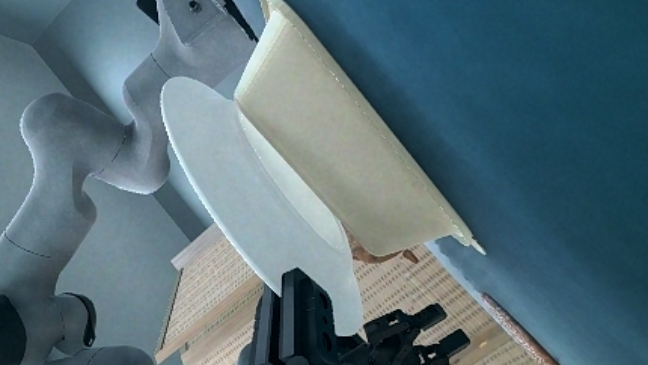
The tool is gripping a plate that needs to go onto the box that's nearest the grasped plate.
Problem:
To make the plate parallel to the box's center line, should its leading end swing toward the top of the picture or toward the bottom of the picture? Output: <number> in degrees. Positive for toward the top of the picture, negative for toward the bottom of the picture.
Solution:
+4
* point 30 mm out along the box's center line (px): (272,198)
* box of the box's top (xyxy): [230, 99, 376, 263]
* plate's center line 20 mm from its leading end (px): (275,192)
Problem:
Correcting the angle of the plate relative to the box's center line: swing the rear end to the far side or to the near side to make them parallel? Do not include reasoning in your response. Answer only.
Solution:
near side
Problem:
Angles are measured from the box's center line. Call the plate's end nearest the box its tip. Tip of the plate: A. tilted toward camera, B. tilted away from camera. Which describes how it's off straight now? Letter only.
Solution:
A
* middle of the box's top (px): (303,171)
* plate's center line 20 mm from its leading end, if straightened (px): (276,193)
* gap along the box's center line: 6.1 mm
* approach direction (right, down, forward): [0.75, -0.65, -0.16]
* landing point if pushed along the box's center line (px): (302,170)
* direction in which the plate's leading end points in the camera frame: [0.78, -0.59, -0.21]
